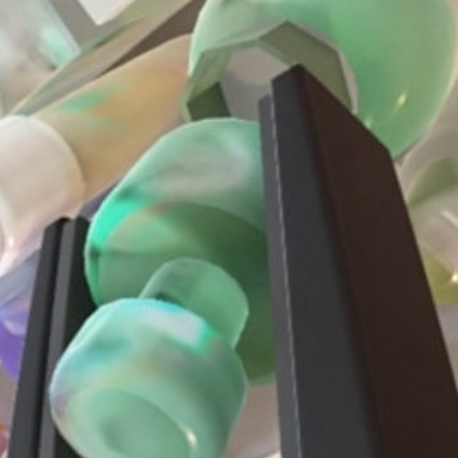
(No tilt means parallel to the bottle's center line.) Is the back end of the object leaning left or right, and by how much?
Right, 7°
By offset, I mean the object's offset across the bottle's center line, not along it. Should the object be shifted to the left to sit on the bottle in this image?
Yes
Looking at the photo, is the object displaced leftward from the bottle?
No
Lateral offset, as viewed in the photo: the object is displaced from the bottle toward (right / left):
Right
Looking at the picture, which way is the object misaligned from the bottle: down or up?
Down
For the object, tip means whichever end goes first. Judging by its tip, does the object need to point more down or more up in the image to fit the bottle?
down
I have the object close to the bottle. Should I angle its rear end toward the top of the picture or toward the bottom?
Top
